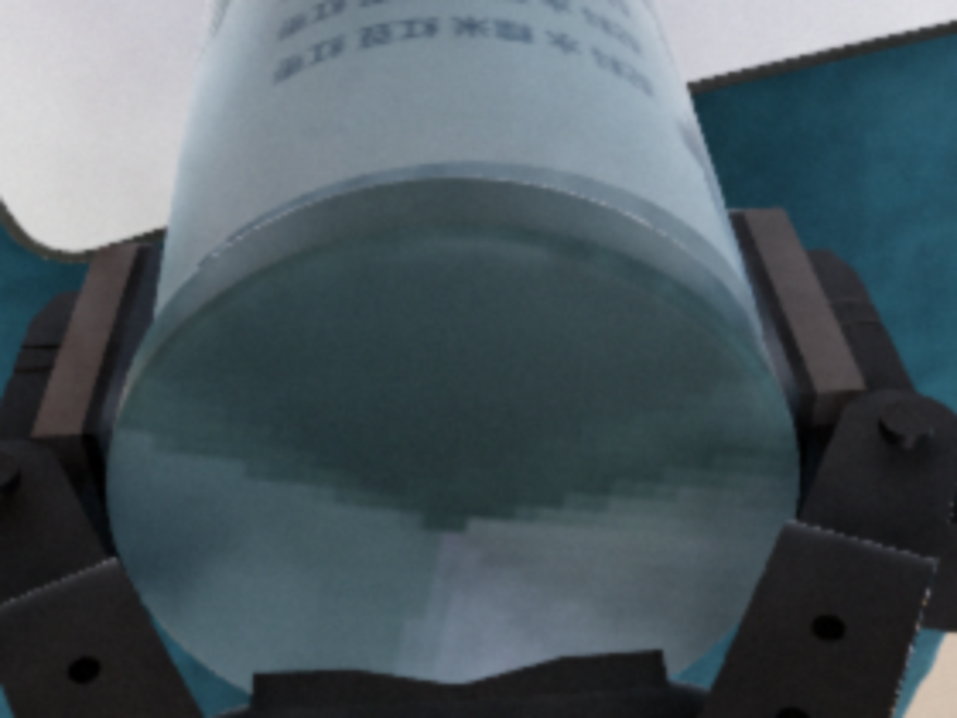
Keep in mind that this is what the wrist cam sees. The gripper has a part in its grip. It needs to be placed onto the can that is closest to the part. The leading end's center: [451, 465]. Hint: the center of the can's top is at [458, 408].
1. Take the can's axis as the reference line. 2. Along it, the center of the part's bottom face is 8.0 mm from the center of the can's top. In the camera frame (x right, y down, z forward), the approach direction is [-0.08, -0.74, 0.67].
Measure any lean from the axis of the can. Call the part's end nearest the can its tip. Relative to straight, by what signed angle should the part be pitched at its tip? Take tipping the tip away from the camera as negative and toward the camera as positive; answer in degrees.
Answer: +10°

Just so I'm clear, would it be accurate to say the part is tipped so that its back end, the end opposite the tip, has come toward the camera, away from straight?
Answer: Yes

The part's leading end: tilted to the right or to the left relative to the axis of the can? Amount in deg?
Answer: 1° right

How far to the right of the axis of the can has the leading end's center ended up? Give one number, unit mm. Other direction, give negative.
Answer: -1.1

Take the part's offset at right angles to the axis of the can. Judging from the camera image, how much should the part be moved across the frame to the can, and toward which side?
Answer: 1.1 mm toward the right

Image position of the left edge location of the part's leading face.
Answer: [127, 481]

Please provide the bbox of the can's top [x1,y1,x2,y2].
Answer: [147, 163, 767, 580]

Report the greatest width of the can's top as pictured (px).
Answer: 620

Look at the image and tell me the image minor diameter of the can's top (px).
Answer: 418

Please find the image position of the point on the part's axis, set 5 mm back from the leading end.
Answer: [452, 500]

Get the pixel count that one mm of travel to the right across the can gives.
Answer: 9.6

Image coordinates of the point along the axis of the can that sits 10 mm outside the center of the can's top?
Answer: [463, 484]

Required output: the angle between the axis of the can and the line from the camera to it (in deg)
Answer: 49

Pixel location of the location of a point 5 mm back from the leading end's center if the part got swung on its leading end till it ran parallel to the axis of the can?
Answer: [454, 505]

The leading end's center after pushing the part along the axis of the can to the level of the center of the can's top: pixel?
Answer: [447, 405]

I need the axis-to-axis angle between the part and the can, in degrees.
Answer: 10
